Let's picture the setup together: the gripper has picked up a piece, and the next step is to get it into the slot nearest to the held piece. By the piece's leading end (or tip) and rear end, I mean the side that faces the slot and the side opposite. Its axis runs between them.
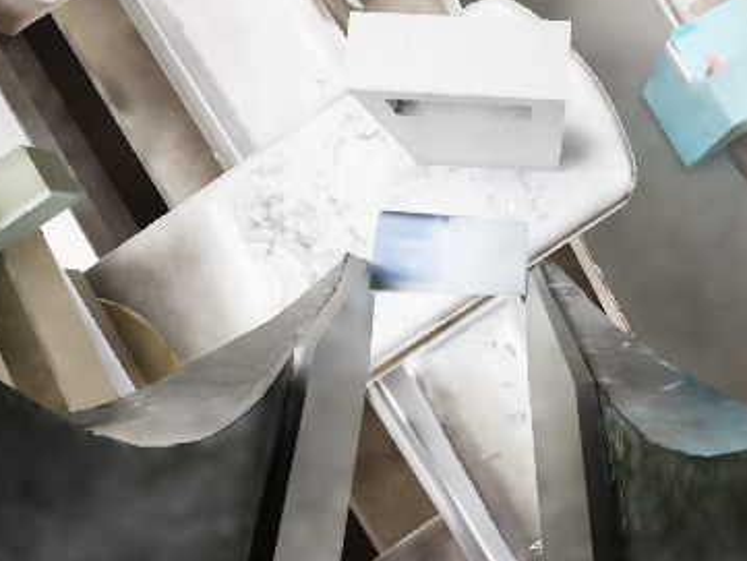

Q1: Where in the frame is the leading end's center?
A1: (452, 216)

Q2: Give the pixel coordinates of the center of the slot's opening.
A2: (461, 111)

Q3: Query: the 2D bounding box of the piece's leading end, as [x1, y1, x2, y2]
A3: [375, 208, 530, 224]

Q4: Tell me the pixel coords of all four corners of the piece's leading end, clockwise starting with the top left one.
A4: (375, 208), (530, 220), (522, 224), (381, 213)

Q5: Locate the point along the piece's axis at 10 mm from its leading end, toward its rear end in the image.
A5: (448, 268)

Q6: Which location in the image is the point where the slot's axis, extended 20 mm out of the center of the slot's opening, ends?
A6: (454, 204)

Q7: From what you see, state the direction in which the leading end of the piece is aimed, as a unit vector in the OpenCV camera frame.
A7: [0.07, -0.99, 0.09]

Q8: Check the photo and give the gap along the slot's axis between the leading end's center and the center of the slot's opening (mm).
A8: 23.6

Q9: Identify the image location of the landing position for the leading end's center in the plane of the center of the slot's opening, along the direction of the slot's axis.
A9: (461, 98)

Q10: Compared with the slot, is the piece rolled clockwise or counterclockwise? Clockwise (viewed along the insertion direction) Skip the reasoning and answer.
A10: clockwise

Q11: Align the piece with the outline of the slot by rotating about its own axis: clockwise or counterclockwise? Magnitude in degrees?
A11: 7 deg counterclockwise

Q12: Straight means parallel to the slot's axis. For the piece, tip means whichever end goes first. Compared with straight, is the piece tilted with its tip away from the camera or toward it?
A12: It's tilted with its tip toward the camera.

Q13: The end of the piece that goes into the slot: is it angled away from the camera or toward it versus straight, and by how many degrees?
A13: Toward the camera, 2°

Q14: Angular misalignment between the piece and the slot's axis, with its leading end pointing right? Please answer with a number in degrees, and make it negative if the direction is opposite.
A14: 0

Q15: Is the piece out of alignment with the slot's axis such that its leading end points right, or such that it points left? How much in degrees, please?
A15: 0 deg

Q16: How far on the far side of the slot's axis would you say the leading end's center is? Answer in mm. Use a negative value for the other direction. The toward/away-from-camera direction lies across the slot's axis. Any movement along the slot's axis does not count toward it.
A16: -11.3

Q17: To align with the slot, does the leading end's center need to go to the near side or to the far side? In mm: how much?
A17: 11.3 mm to the far side

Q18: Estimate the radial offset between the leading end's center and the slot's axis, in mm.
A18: 11.3

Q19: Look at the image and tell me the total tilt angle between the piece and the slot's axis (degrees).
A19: 2
